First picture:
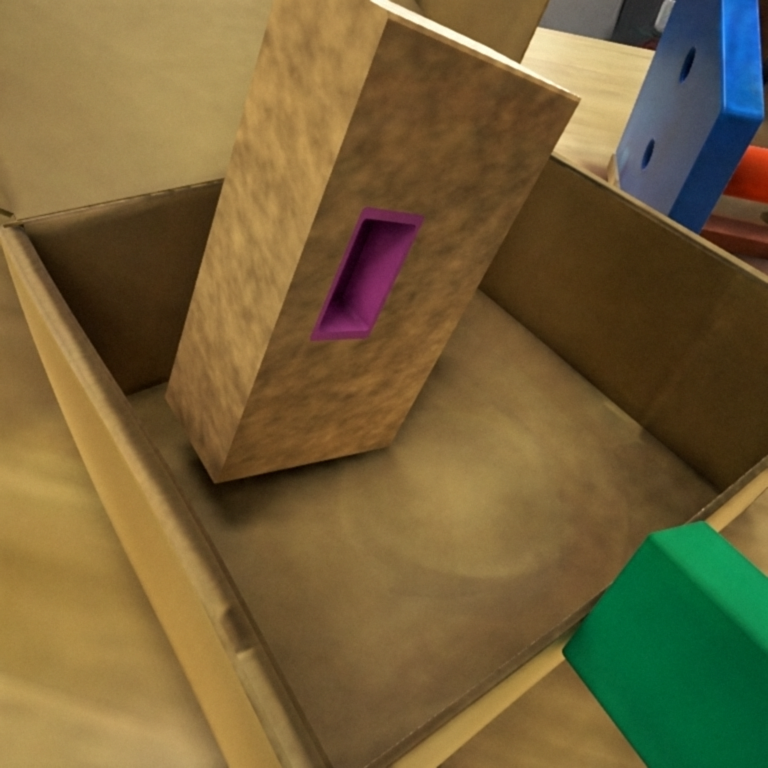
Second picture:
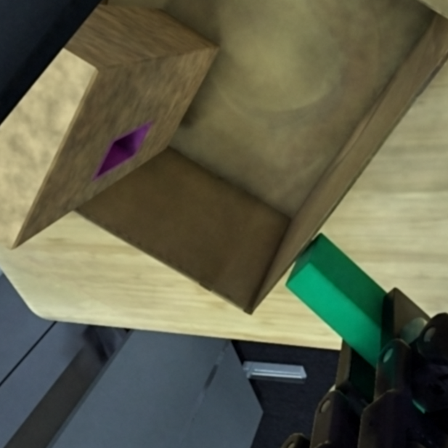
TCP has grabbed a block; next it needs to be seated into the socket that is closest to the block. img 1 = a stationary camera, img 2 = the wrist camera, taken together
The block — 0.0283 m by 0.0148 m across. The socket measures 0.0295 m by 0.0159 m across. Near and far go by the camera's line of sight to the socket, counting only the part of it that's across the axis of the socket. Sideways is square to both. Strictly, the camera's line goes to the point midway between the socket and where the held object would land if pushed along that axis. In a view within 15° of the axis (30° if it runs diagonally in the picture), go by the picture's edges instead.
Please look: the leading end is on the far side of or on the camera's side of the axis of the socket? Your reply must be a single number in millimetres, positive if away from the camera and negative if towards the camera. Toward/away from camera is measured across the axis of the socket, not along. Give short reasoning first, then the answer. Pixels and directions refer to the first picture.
The first picture: leading end at x=628, y=586, socket at x=366, y=279
The second picture: leading end at x=303, y=256, socket at x=124, y=148
Let g be the gap along the axis, d the offset away from the first picture's camera, and s the offset to the right in the first picture
s ≈ -4.8 mm
In the first picture it looks 63.7 mm out along the axis: 0.77 g + 0.64 d + 0.01 s = 63.7
In the second picture it looks 0.0 mm across the axis (down is positive): -1.0 d - 0.07 s = 0.0
Solving: g = 82.5 mm, d = 0.3 mm
Answer: 0.3
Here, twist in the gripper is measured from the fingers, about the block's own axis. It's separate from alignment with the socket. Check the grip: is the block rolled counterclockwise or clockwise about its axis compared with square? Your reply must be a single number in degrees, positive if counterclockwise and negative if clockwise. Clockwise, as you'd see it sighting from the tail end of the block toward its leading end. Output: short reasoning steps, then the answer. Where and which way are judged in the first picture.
Across its leading end, its midline runs from x=586, y=641 to x=677, y=523
Square in the fingers, that would run from x=586, y=641 to x=677, y=523
So it's rolled about 0°
Answer: 0
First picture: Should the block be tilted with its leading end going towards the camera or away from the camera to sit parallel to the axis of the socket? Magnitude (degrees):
towards, 11°
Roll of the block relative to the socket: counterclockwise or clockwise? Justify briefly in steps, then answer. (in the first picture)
Across its leading end, its midline runs from x=586, y=641 to x=677, y=523
Matched to the socket, that would run from x=584, y=641 to x=679, y=523
So it's rolled about 2° counterclockwise
Answer: counterclockwise
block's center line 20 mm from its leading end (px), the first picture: x=735, y=702
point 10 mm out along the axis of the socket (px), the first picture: x=390, y=304
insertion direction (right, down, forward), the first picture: [-0.56, -0.64, 0.52]
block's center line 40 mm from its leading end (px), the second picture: x=375, y=322
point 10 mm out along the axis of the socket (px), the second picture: x=146, y=162
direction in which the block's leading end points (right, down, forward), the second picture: [-0.74, -0.68, -0.01]
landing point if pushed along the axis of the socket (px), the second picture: x=127, y=150
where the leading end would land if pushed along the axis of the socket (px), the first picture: x=351, y=295
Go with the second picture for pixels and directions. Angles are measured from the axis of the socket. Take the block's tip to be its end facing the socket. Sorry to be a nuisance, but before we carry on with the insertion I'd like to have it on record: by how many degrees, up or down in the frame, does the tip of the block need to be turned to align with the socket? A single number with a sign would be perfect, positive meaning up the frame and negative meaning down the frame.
-11°
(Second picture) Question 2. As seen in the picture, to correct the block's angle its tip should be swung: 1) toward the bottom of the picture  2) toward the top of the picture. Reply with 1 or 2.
1
